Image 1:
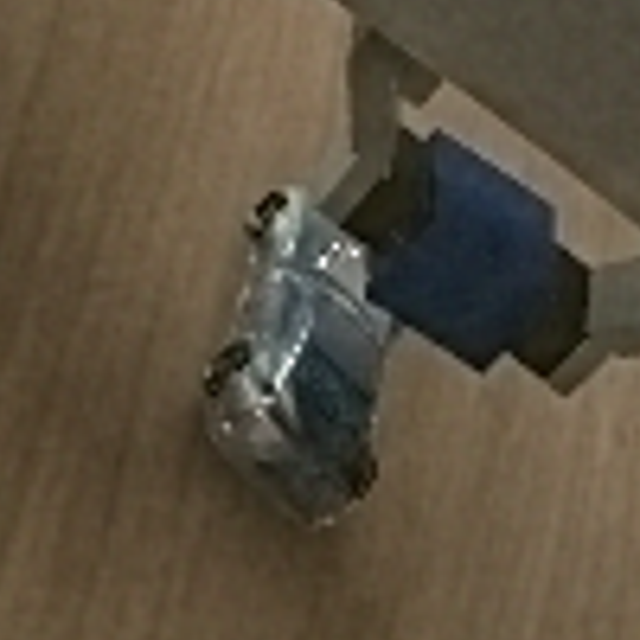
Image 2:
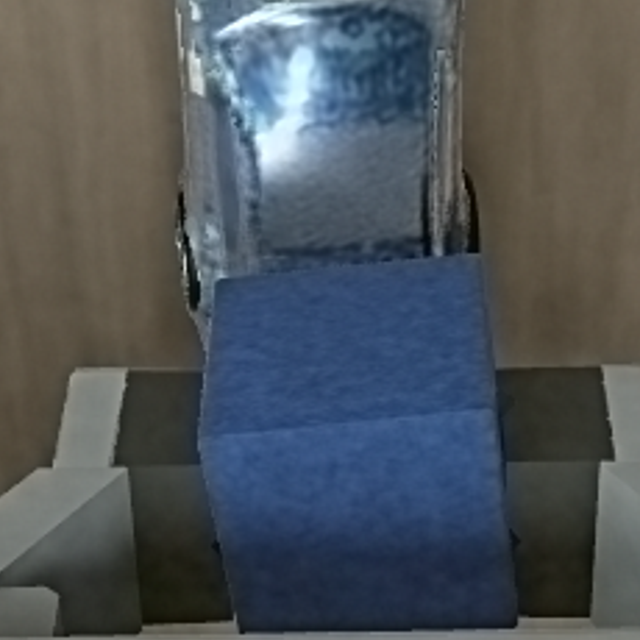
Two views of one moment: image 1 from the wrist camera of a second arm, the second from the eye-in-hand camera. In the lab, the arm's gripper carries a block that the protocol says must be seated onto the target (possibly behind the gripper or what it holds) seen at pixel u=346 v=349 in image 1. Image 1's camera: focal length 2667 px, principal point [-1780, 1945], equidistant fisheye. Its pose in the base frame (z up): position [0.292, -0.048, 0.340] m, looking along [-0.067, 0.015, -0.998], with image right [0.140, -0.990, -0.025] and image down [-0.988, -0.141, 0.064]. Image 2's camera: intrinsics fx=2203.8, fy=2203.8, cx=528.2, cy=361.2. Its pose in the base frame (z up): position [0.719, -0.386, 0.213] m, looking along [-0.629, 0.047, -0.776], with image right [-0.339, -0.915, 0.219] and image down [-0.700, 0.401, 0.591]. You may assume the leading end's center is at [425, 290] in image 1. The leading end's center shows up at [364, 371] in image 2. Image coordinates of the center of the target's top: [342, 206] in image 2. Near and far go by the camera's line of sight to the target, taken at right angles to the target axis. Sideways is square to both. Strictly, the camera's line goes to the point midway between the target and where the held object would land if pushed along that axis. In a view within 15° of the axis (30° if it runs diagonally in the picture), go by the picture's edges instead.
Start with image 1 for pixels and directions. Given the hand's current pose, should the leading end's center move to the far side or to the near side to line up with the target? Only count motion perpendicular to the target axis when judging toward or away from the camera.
far side
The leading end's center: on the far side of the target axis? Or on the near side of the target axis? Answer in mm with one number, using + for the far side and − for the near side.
-2.7
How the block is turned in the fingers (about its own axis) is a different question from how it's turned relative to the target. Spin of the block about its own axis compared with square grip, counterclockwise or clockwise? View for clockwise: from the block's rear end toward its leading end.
counterclockwise
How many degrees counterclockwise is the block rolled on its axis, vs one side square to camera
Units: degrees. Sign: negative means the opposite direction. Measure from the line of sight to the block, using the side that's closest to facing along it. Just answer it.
24
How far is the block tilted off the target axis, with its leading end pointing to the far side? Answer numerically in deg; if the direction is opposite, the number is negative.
3
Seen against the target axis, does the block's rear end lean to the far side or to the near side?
near side
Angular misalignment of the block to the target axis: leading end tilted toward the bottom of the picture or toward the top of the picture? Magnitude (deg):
down, 9°
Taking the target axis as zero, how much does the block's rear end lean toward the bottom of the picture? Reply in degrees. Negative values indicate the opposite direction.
-9
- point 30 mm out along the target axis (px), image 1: [449, 280]
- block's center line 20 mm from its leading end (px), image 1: [482, 227]
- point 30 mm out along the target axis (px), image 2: [391, 377]
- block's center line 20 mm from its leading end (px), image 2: [364, 504]
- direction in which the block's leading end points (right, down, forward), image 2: [-0.06, -0.58, 0.81]
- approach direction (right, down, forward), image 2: [-0.22, -0.59, 0.78]
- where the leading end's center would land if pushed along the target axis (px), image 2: [324, 224]
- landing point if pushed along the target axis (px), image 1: [337, 349]
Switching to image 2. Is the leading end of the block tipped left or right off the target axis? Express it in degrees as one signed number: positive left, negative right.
-9
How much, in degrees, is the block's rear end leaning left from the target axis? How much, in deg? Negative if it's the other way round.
9
